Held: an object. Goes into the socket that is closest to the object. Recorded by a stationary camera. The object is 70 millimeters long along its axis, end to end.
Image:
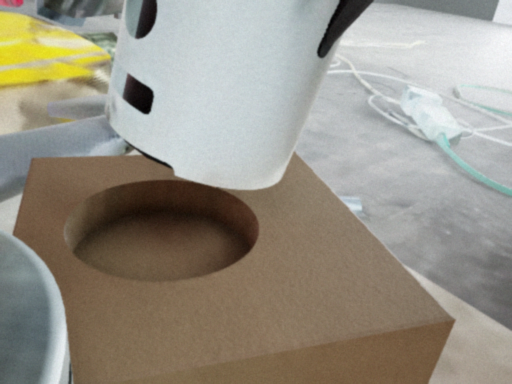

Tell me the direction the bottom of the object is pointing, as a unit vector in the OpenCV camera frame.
[-0.31, 0.84, 0.44]
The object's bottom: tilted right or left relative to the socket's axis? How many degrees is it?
12 degrees left
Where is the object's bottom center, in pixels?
(198, 143)
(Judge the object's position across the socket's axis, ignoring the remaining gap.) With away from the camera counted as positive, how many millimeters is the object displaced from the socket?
11 mm
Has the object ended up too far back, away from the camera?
Yes
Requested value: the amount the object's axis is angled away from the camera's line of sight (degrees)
68
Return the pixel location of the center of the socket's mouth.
(166, 221)
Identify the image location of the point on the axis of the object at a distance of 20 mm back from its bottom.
(216, 82)
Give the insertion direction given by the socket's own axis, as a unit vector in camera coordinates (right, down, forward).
[-0.11, 0.88, 0.47]
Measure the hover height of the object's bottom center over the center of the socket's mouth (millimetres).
22
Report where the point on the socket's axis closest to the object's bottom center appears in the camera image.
(167, 156)
